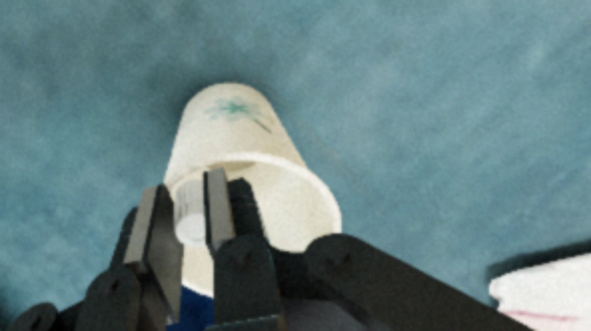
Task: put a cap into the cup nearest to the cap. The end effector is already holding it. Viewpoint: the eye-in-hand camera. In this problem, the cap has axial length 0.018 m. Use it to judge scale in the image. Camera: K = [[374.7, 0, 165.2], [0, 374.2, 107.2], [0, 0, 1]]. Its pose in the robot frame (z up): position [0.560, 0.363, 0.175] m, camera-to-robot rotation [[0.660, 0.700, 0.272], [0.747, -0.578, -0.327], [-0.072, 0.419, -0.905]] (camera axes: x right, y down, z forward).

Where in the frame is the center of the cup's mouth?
[241, 235]

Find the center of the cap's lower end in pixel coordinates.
[195, 196]

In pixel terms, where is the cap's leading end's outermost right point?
[217, 194]

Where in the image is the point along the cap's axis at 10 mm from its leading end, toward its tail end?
[196, 215]

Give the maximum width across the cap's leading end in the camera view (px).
43

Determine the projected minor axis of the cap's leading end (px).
34

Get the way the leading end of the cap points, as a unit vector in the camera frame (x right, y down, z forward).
[0.04, -0.41, 0.91]

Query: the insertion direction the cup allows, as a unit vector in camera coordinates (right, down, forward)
[0.07, -0.42, 0.91]

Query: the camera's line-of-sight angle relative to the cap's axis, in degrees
37.6

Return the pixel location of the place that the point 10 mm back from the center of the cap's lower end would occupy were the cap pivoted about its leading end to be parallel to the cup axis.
[195, 215]

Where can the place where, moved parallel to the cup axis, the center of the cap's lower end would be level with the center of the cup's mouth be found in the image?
[195, 191]

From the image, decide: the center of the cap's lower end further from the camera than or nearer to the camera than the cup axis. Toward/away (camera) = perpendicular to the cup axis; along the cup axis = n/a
Nearer

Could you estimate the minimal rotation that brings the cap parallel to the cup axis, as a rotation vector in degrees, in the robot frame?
[2, -1, 0]

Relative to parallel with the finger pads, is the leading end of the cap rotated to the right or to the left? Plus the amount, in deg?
0.7° left

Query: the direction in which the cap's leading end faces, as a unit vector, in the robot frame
[-0.01, -0.03, -1.00]

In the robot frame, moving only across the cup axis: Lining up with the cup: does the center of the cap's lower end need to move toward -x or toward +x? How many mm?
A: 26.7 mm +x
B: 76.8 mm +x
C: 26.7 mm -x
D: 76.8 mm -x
A

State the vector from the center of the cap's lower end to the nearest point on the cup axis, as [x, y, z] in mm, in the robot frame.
[26.7, 0.4, 0.0]

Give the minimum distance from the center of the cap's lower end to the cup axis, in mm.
26.7
